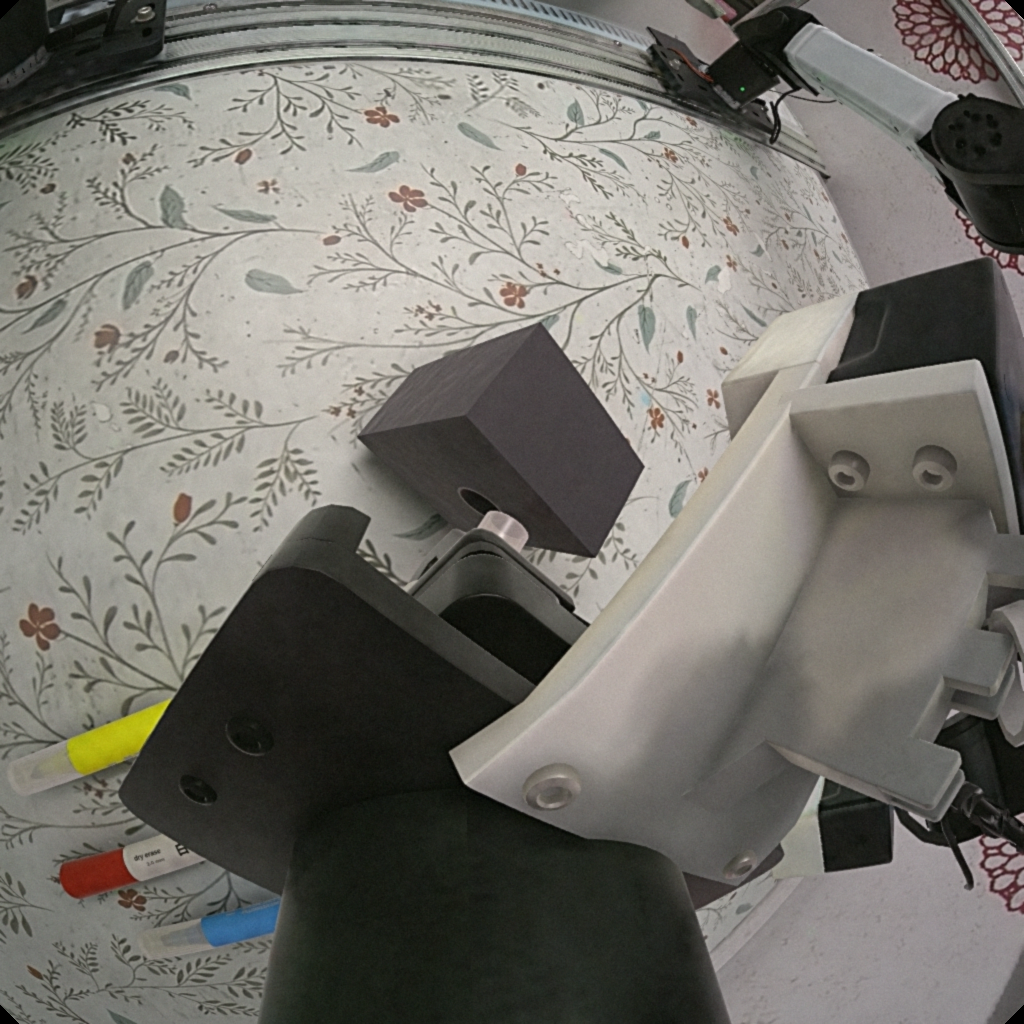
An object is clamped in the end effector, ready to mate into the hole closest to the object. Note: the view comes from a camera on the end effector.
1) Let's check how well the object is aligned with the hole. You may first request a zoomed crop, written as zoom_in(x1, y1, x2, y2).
zoom_in(450, 470, 610, 630)
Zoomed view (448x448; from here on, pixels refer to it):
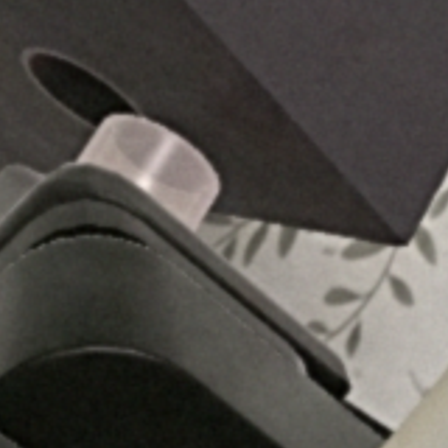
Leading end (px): [160, 157]
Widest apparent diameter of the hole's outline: 139 px
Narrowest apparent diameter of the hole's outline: 43 px
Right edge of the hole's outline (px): [144, 136]
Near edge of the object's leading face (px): [178, 135]
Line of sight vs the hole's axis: 72°
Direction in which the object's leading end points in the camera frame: [0.49, -0.76, 0.43]
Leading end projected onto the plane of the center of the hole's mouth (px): [174, 135]
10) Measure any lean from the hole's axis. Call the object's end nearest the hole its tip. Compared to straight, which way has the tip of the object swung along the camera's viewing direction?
Away from the camera
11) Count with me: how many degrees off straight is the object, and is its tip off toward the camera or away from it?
6 degrees, away from the camera.
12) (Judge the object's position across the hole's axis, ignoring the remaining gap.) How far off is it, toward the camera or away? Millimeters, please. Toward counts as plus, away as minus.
+6.1 mm
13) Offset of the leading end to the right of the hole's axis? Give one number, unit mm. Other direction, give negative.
10.9
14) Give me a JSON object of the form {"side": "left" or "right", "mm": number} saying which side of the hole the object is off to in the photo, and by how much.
{"side": "right", "mm": 10.9}
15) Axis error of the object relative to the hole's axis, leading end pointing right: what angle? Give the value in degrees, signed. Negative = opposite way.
0
